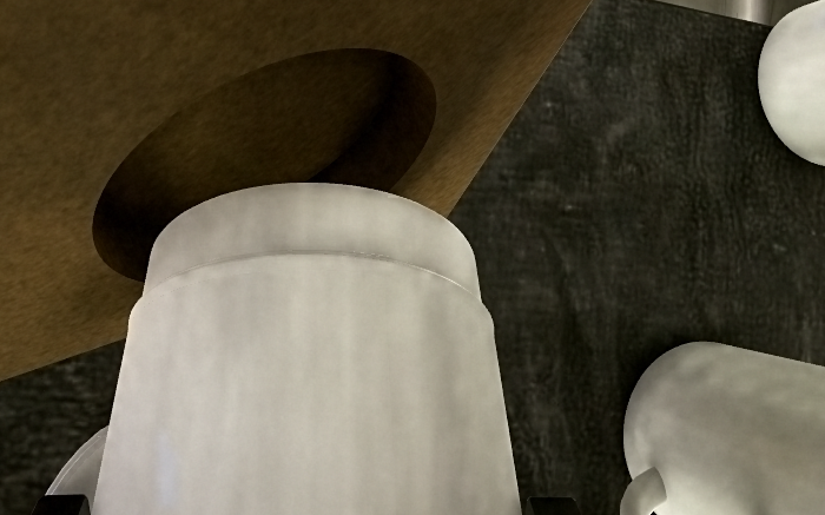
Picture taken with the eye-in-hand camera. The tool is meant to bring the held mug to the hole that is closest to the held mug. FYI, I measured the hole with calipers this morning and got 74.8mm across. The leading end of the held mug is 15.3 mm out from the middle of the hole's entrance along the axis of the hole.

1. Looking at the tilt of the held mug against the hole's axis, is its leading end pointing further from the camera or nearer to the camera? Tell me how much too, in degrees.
Further, 10°

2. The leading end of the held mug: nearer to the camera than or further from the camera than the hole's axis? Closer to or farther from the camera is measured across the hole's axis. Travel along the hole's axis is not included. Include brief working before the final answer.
Leading end at (313, 268), hole at (278, 184)
Gap along the axis ≈ 15.3 mm
Pushed straight in, it lands at (283, 209)
Its miss has a component of 24.8 px further from the camera
Scale that way ≈ 2.16 px/mm
Offset = 24.8 / 2.16 = 11.5 mm
Answer: Further

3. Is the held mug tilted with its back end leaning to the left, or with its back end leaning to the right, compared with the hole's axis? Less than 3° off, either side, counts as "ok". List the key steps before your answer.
Leading end at (313, 268)
30 mm back along its center line: (309, 417)
If it were straight, that would be at (381, 403)
The difference has a component of 69.6 px to the left
At about 5.49 px/mm, that's 69.6 / 5.49 = 12.7 mm
Its back end leans asin(12.7 / 30) = 25° that way, so its leading end points to the right
Answer: Left
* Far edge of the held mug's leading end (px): (335, 328)
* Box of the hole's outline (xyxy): [92, 48, 436, 285]
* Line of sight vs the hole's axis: 61°
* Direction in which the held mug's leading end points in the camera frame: [0.01, -0.79, 0.61]
